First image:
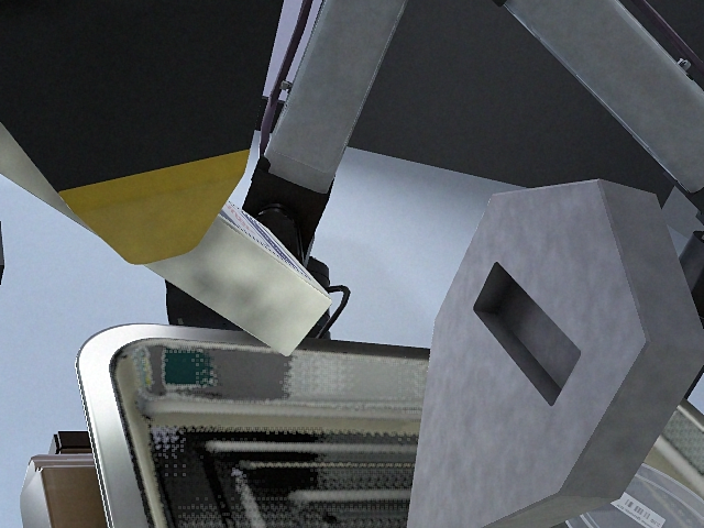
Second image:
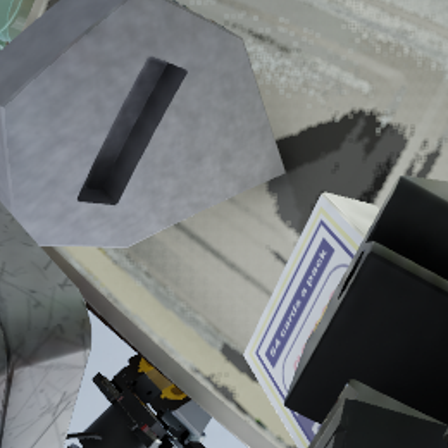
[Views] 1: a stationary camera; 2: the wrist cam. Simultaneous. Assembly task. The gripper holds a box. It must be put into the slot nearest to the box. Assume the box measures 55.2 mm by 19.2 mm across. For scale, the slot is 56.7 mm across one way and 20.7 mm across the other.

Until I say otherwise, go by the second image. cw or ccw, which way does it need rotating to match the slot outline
cw
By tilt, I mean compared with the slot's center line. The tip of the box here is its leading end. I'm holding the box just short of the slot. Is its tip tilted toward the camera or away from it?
Away from the camera.
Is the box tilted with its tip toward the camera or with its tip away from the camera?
It's tilted 23° with its tip away from the camera.
